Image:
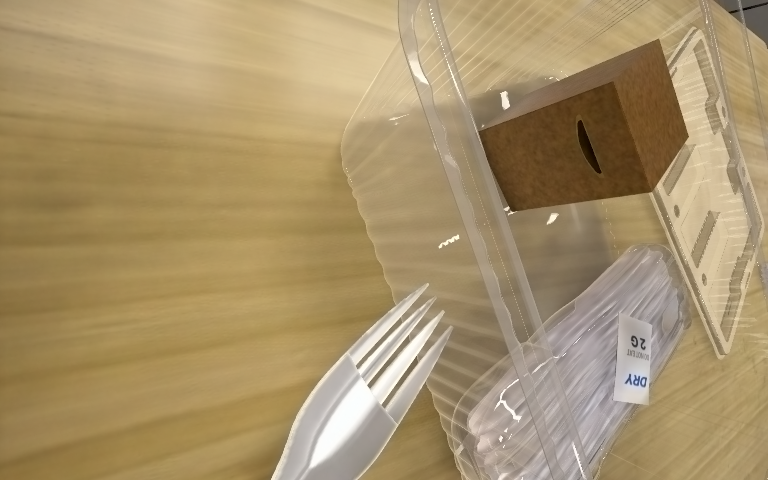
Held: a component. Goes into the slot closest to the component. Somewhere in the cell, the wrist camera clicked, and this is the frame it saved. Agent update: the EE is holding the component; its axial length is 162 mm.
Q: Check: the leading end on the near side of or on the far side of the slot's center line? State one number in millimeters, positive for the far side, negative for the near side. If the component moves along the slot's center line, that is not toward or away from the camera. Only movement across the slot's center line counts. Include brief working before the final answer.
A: Leading end at (440, 304), slot at (586, 148)
Gap along the axis ≈ 112.6 mm
Pushed straight in, it lands at (587, 147)
Its miss has a component of 1.5 px to the near side
Scale that way ≈ 2.08 px/mm
Offset = 1.5 / 2.08 = 0.7 mm
Final answer: -0.7
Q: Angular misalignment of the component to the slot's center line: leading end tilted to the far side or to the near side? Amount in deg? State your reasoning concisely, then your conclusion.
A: If it were straight, the component would be seen about 60° from end-on
It's seen about 54° from end-on
Its rear end leans 60 - 54 = 6° to the near side, so its leading end points to the far side
Final answer: 6° to the far side
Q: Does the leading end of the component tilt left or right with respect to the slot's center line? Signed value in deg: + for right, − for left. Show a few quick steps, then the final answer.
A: Leading end at (440, 304)
50 mm back along its center line: (333, 436)
If it were straight, that would be at (321, 430)
The difference has a component of 12.3 px right
At about 4.23 px/mm, that's 12.3 / 4.23 = 2.9 mm
Its rear end leans asin(2.9 / 50) = 3° that way, so its leading end points left
Final answer: -3
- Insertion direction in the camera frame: [0.67, -0.55, 0.50]
